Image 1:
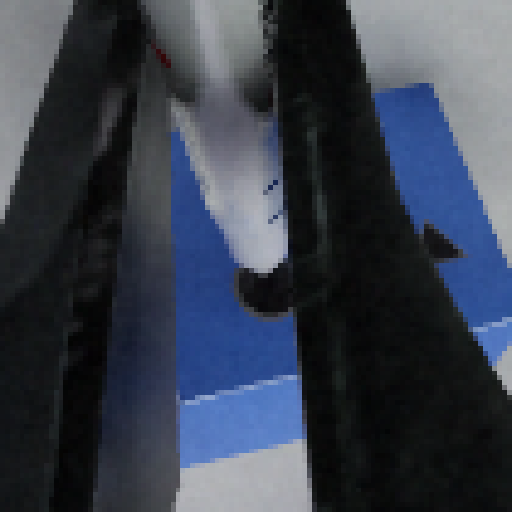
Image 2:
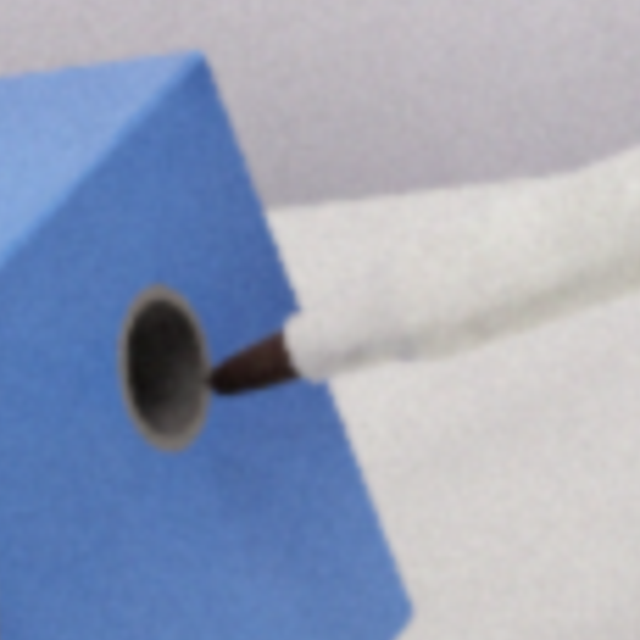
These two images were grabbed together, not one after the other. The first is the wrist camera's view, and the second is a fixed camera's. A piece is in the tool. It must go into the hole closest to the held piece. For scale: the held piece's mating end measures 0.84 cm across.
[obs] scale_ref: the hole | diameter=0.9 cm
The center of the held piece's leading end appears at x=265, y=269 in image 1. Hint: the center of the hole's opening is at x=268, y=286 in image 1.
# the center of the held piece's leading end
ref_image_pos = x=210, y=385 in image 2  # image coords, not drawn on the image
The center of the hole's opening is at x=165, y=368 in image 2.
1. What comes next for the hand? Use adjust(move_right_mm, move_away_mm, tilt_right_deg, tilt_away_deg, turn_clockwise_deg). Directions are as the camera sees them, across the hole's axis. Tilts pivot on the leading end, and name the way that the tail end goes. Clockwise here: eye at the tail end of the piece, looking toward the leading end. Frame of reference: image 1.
adjust(1.1, -1.3, 6, 14, 0)
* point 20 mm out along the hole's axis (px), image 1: x=285, y=224
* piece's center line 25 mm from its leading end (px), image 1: x=254, y=223
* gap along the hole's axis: 2.6 mm
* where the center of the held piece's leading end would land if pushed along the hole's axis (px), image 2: x=176, y=388
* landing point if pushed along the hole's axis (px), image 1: x=263, y=277
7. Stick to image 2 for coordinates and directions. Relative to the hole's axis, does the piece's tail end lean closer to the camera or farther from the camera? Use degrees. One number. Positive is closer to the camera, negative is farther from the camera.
-6.9
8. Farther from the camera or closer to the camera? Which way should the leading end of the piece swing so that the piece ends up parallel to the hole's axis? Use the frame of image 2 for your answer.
farther
